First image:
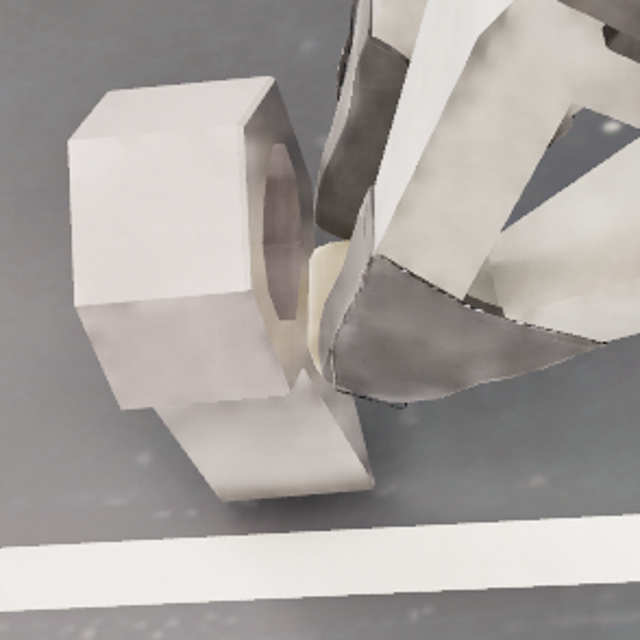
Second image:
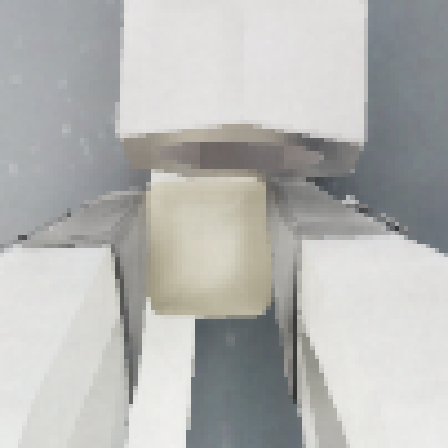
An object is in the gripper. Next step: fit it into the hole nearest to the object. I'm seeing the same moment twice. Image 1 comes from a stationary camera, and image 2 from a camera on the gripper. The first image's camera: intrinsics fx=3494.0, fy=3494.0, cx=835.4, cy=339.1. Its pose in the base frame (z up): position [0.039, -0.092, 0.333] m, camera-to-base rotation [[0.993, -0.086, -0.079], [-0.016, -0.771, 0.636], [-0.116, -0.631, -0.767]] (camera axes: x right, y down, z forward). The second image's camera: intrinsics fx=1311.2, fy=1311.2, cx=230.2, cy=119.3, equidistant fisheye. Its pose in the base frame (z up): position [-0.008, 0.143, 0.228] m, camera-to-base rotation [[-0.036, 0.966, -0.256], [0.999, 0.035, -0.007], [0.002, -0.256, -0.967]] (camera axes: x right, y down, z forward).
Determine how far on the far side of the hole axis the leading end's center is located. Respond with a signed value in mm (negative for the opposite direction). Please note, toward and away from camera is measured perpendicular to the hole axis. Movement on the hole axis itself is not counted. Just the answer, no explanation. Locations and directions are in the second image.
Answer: 7.9
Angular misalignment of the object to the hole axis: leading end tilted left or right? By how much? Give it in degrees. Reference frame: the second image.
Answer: 3.7° left
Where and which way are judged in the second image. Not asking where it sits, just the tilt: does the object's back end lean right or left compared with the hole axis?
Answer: Right
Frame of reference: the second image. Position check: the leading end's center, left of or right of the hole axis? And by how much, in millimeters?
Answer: 4.1 mm left
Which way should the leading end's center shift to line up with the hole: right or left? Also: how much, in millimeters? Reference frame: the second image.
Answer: 4.1 mm right
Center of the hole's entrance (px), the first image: (283, 234)
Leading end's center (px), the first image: (312, 313)
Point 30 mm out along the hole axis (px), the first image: (573, 207)
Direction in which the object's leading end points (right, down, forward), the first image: [-0.99, 0.13, 0.03]
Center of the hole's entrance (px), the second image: (240, 156)
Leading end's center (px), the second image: (207, 181)
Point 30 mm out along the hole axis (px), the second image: (231, 403)
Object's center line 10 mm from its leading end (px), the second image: (209, 259)
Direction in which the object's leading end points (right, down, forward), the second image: [-0.03, -0.97, 0.25]
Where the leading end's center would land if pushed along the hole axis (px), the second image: (207, 169)
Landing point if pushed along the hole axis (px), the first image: (297, 314)
